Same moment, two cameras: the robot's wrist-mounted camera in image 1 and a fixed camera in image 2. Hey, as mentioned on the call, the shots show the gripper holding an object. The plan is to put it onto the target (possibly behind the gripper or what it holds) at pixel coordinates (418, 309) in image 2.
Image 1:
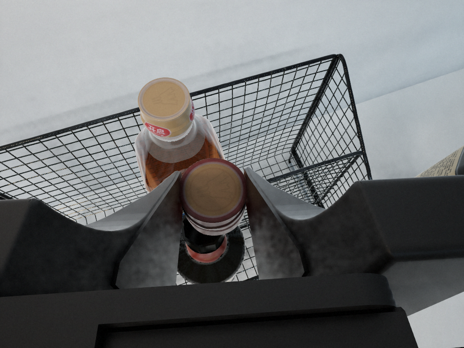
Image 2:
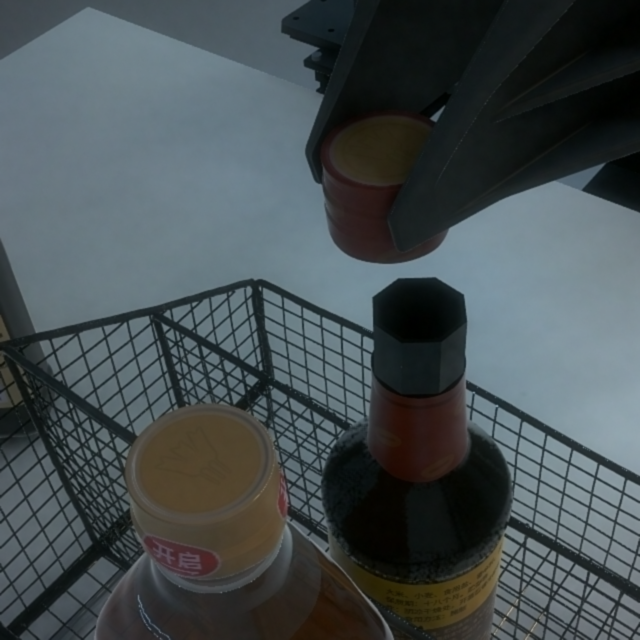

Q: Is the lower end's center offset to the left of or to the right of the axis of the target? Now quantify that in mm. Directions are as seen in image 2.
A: left, 7.7 mm
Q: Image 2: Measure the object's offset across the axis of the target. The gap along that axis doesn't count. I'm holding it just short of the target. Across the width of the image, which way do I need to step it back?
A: To the right.
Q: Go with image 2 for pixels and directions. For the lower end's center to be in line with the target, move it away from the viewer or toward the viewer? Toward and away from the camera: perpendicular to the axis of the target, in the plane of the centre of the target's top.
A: toward
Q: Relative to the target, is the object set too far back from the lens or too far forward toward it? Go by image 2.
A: Too far back from the lens, 4.1 mm.
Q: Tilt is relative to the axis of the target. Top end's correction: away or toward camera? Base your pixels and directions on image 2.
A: away
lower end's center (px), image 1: [215, 206]
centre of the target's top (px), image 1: [202, 225]
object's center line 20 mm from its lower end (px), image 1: [213, 192]
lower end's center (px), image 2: [389, 225]
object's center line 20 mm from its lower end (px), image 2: [386, 163]
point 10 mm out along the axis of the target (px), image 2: [419, 282]
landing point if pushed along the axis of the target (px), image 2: [390, 298]
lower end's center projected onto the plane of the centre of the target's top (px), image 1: [216, 218]
